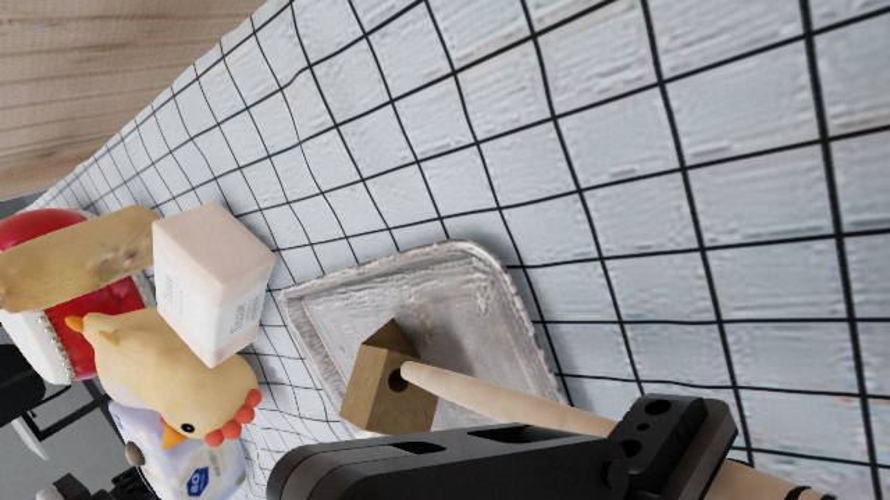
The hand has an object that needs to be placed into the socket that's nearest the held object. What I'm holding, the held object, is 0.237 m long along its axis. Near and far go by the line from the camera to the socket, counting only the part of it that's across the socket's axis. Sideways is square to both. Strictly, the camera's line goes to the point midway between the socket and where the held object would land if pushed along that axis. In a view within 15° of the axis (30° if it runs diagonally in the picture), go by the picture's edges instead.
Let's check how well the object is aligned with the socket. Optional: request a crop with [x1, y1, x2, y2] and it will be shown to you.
[340, 290, 480, 430]
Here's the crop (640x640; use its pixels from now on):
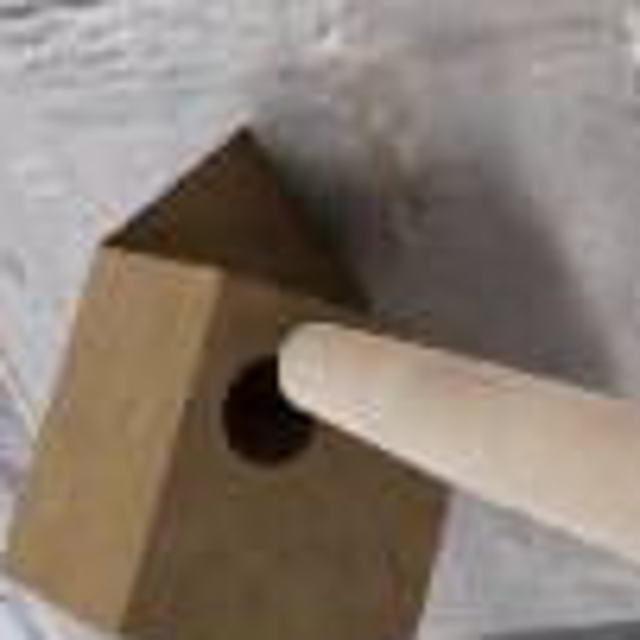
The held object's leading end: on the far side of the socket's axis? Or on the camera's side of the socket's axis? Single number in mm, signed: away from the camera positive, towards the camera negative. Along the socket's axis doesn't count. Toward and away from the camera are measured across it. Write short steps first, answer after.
Leading end at (315, 365), socket at (272, 410)
Gap along the axis ≈ 14.0 mm
Pushed straight in, it lands at (268, 352)
Its miss has a component of 20.2 px towards the camera
Scale that way ≈ 6.24 px/mm
Offset = 20.2 / 6.24 = 3.2 mm
Answer: -3.2
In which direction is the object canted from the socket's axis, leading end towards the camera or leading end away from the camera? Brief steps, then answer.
If it were straight, the object would be seen about 30° from end-on
It's seen about 23° from end-on
Its rear end leans 30 - 23 = 7° towards the camera, so its leading end points away from the camera
Answer: Away
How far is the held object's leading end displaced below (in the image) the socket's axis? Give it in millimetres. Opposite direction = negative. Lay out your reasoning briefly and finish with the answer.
Leading end at (315, 365), socket at (272, 410)
Gap along the axis ≈ 14.0 mm
Pushed straight in, it lands at (268, 352)
Its miss has a component of 54.1 px up in the image
Scale that way ≈ 7.38 px/mm
Offset = 54.1 / 7.38 = 7.3 mm
Answer: -7.3
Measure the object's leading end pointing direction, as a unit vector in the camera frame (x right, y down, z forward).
[-0.44, 0.09, 0.89]
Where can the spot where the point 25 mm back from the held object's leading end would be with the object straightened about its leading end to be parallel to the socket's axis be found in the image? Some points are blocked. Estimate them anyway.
(411, 390)
